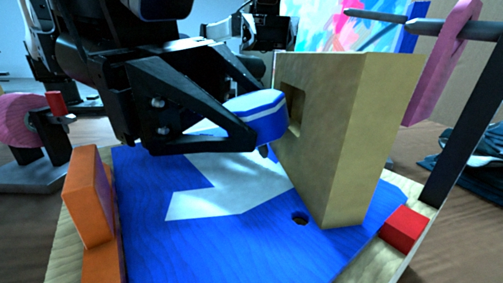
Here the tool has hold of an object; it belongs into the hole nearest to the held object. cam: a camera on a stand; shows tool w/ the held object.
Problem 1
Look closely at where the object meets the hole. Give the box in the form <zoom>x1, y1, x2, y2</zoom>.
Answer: <zoom>230, 70, 330, 170</zoom>
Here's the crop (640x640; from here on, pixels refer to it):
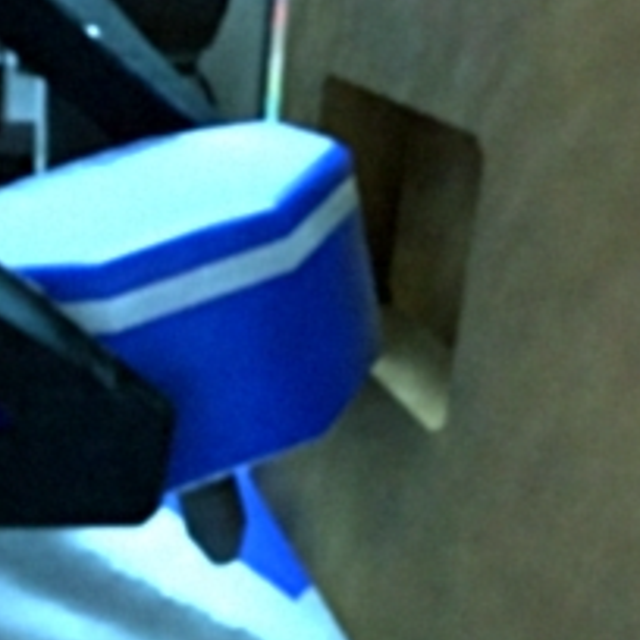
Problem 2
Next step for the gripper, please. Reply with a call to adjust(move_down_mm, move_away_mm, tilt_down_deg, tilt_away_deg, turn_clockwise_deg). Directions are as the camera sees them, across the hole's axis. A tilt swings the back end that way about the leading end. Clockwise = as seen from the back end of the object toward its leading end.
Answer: adjust(-0.3, -0.1, -18, 1, 2)
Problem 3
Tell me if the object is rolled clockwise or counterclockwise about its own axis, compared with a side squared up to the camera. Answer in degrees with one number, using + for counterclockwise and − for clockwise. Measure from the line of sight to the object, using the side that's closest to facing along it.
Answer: -18.9
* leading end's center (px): x=333, y=238
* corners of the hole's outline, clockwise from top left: x=323, y=69, x=487, y=139, x=440, y=440, x=300, y=299
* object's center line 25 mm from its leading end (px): x=130, y=309
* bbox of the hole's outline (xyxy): [300, 69, 487, 440]
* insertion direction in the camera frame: [0.98, -0.04, 0.18]
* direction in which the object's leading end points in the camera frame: [0.93, -0.34, 0.14]
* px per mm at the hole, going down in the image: 8.8
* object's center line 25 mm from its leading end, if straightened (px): x=118, y=240
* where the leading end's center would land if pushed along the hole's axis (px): x=375, y=238
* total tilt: 17.8°
